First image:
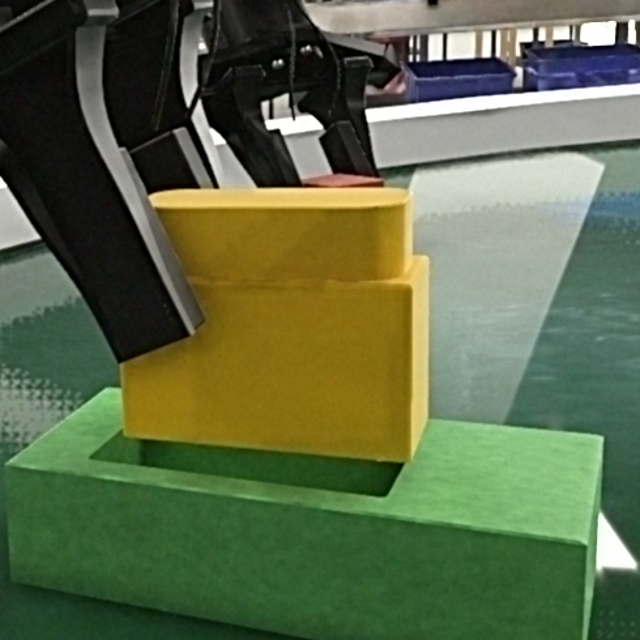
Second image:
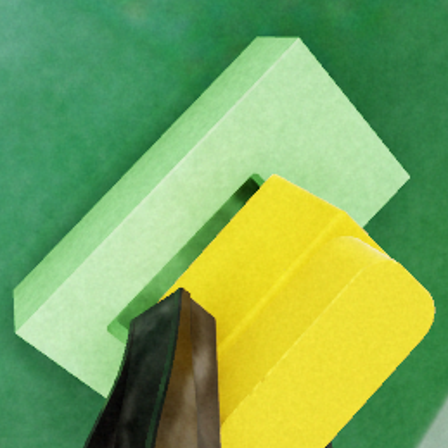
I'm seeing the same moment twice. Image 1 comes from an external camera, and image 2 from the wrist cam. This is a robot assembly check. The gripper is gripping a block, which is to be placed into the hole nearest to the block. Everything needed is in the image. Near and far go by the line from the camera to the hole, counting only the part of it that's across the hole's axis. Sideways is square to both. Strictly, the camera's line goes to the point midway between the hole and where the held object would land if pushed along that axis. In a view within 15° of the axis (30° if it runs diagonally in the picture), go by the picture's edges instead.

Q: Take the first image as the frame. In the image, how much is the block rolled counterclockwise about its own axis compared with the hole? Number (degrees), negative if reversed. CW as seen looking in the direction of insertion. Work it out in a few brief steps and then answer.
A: Across its leading end, its midline runs from (142, 416) to (420, 440)
Matched to the hole, that would run from (144, 414) to (419, 441)
So it's rolled about 2° counterclockwise
So: 2
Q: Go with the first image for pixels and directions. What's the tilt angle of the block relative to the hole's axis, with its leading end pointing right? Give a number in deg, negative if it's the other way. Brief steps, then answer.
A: Leading end at (273, 427)
50 mm back along its center line: (269, 216)
If it were straight, that would be at (272, 216)
The difference has a component of 2.3 px left
At about 4.64 px/mm, that's 2.3 / 4.64 = 0.5 mm
Its tail end leans asin(0.5 / 50) = 1° that way, so its leading end points right
So: 1
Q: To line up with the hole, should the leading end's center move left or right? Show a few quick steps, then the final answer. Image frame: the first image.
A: Leading end at (273, 427), hole at (249, 451)
Gap along the axis ≈ 6.7 mm
Pushed straight in, it lands at (274, 454)
Its miss has a component of 24.9 px right
Scale that way ≈ 4.42 px/mm
Offset = 24.9 / 4.42 = 5.6 mm
So: left
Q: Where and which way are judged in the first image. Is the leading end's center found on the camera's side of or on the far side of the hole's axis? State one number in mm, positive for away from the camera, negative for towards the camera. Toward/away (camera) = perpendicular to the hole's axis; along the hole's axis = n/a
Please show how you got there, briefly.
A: The first image: leading end at (273, 427), hole at (249, 451)
The second image: leading end at (237, 278), hole at (217, 283)
Let g be the gap along the axis, d the offset away from the first image's camera, and s the offset to the right in the first image
s ≈ 5.6 mm
In the first image it looks 5.6 mm out along the axis: 0.94 g + 0.34 d = 5.6
In the second image it looks 3.1 mm out along the axis: 0.53 g - 0.79 d - 0.31 s = 3.1
Solving: g = 6.6 mm, d = -1.7 mm
So: -1.7
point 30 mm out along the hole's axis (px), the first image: (247, 329)
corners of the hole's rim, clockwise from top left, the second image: (255, 170), (321, 240), (181, 388), (104, 328)
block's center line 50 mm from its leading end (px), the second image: (319, 366)
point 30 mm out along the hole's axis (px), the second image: (255, 327)
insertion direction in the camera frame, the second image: [-0.28, -0.24, 0.93]
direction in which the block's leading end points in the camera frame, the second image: [-0.27, -0.25, 0.93]
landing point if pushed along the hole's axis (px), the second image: (230, 270)
